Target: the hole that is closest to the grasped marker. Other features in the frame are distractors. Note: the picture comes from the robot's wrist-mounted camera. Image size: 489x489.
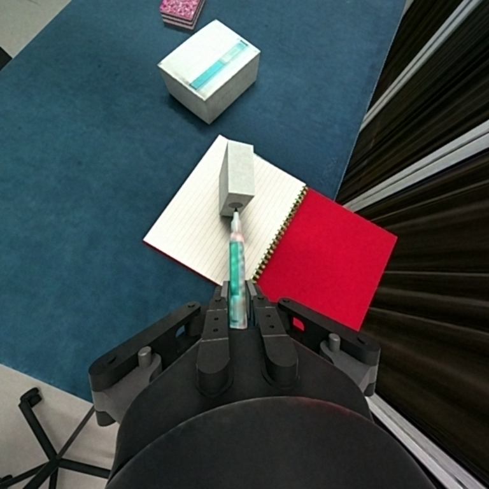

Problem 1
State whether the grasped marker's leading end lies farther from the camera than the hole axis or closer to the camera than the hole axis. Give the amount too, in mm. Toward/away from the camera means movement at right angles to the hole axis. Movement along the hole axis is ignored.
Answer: Can't tell exactly from this view: probably between 19.0 mm closer and 6.0 mm closer. A closer look or another angle would help.
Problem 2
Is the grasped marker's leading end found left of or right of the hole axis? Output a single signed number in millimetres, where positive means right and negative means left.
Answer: 0.3
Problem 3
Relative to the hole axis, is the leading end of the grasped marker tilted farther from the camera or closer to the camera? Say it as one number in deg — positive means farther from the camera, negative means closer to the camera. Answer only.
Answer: 3
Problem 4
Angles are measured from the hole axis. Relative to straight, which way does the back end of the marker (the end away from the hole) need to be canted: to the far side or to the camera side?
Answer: Far side
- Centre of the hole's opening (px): (235, 205)
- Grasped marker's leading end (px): (236, 208)
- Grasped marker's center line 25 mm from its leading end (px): (236, 228)
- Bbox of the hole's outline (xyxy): [228, 202, 243, 208]
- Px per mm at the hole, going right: 0.8
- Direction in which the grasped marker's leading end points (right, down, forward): [-0.03, -0.98, 0.21]
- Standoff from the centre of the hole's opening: 6.9 mm
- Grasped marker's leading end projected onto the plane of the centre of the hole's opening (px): (235, 202)
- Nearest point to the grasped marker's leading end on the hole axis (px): (235, 210)
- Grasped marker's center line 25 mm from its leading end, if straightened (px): (236, 228)
